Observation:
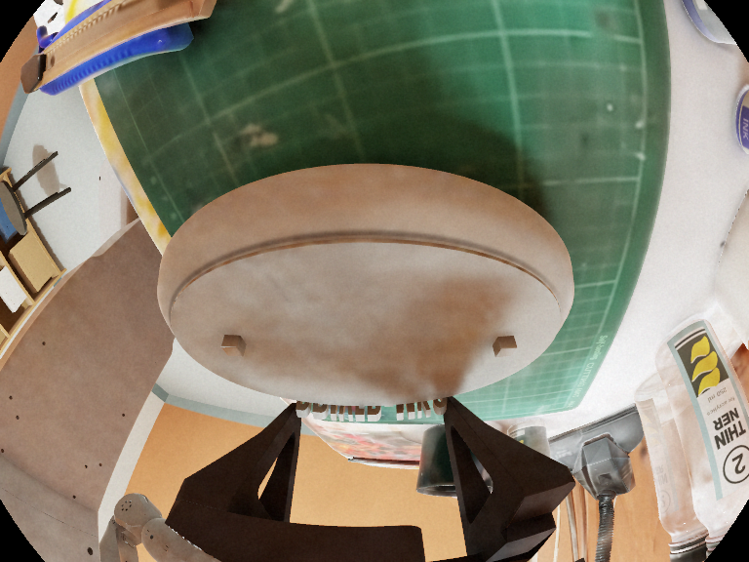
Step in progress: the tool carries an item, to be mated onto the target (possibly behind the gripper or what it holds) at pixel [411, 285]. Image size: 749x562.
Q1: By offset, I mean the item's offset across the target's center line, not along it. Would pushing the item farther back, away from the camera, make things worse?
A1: No
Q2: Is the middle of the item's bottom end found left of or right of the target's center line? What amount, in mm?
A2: Left, 15.5 mm
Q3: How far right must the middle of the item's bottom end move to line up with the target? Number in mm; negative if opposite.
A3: 15.5
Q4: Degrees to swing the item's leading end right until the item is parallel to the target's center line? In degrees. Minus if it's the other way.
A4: 10
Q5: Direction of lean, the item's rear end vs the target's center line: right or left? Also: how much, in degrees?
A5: Right, 10°
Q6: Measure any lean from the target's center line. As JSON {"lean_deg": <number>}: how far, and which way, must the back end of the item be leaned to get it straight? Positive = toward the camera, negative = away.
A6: {"lean_deg": 6}
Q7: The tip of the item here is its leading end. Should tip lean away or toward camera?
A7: away
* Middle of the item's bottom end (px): x=364, y=323
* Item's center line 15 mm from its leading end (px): x=364, y=362
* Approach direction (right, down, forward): [0.14, -0.66, 0.74]
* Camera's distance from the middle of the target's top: 12.4 cm
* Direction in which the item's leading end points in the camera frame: [-0.02, -0.75, 0.67]
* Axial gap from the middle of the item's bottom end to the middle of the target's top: 25.5 mm
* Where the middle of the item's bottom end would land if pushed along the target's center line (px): x=374, y=276
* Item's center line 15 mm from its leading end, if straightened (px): x=356, y=358
